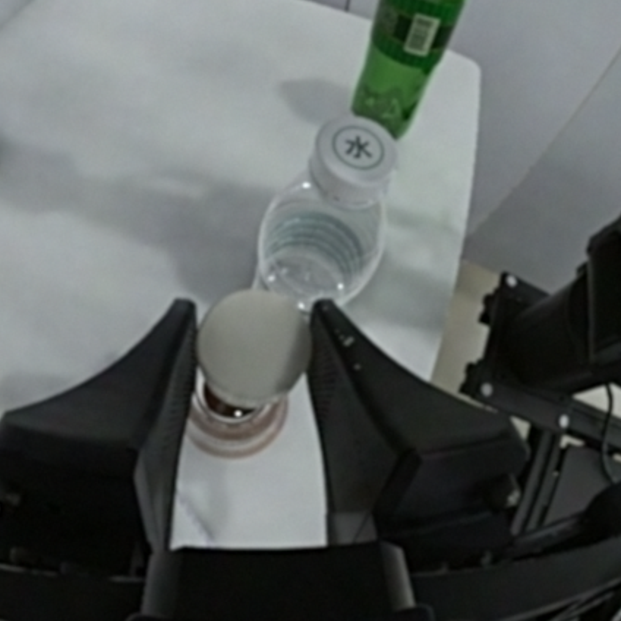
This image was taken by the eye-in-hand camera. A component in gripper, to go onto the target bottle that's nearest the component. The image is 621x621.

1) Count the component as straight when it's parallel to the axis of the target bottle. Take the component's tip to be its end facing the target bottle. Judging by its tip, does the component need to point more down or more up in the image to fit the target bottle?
up
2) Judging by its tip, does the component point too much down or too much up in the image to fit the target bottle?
down
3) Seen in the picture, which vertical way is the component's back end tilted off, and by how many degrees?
Up, 4°
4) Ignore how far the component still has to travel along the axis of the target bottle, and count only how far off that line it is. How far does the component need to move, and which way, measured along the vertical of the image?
8.4 mm toward the bottom
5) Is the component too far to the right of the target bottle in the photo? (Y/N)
Y
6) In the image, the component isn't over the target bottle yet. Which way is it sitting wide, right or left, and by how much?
Right, 5.7 mm
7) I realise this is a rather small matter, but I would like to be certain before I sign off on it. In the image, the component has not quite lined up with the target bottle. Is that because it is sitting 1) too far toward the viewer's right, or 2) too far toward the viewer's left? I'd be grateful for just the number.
1
